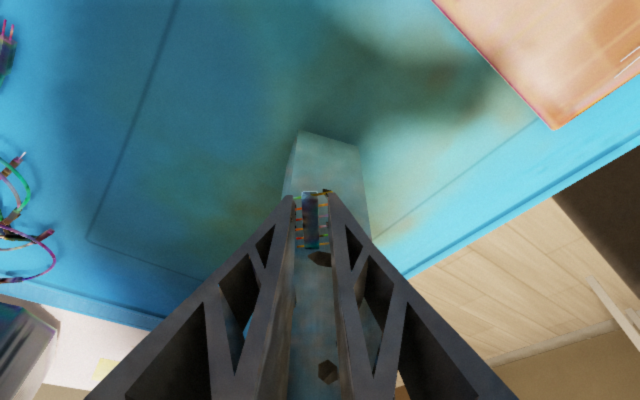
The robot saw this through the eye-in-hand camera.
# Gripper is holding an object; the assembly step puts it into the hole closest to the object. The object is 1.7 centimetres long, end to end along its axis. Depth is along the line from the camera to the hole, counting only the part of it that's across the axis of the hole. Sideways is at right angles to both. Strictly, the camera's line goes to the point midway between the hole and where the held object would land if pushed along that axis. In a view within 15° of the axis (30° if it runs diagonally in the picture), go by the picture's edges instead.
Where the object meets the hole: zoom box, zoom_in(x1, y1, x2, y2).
zoom_in(230, 170, 390, 330)
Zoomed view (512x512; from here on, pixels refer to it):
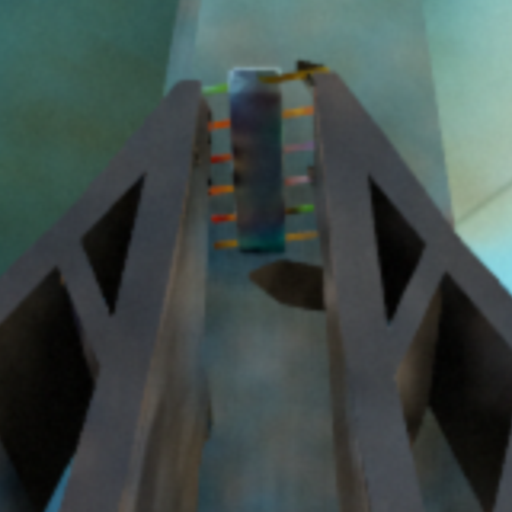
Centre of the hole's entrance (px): (312, 287)
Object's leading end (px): (270, 247)
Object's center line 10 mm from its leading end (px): (268, 153)
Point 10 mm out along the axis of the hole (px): (358, 204)
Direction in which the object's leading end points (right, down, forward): [0.00, 0.73, 0.68]
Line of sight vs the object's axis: 38°
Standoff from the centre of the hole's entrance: 3 mm
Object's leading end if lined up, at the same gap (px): (325, 264)
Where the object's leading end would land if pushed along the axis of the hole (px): (258, 271)
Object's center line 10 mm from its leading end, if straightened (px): (314, 158)
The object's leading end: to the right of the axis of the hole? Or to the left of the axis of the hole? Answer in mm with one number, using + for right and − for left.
-4
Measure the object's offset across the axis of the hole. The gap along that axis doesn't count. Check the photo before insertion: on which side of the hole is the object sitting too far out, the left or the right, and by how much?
The left, 4 mm
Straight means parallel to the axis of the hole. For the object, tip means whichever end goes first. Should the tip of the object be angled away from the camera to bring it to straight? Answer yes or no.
no
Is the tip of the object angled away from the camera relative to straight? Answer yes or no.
yes
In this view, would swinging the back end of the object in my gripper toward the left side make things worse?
Yes
